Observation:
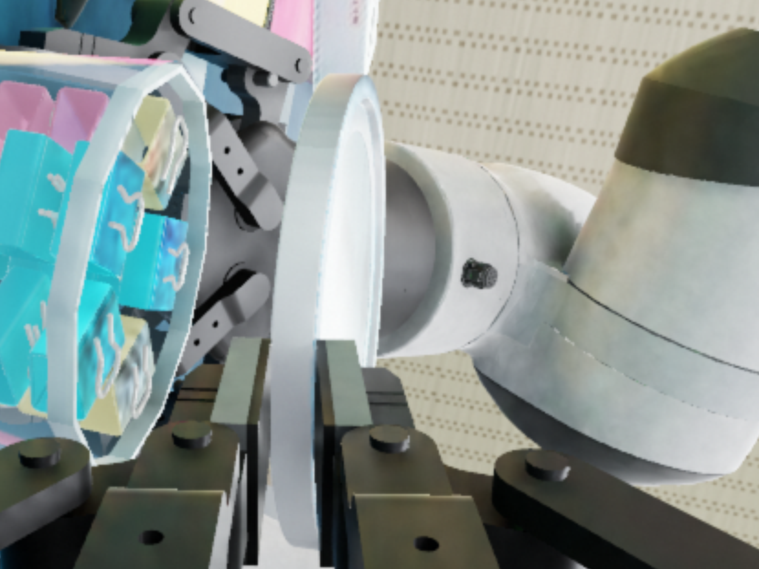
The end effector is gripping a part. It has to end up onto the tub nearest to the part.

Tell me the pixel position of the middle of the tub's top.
(155, 274)

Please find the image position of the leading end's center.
(321, 309)

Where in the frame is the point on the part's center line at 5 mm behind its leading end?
(343, 311)

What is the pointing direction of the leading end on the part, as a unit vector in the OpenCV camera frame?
[-0.97, -0.07, 0.23]

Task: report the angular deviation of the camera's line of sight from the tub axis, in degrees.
74°

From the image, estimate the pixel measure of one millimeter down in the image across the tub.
4.2

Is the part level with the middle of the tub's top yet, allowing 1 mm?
No

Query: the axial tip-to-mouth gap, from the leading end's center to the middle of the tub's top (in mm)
40 mm

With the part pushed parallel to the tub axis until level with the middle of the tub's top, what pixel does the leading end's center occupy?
(153, 277)

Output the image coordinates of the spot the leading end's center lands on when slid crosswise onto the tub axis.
(322, 306)

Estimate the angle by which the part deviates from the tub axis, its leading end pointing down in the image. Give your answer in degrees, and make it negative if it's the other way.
6

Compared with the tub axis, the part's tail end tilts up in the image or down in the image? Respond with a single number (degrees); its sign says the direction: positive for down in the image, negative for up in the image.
-6

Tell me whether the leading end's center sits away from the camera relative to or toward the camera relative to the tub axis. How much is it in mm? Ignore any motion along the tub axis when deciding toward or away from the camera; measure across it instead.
Toward, 1 mm

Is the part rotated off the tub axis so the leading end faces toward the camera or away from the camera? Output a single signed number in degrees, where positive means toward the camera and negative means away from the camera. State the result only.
-4

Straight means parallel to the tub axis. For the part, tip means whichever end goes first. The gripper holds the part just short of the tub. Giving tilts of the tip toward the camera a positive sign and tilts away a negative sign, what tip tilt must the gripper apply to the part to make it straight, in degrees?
+4°
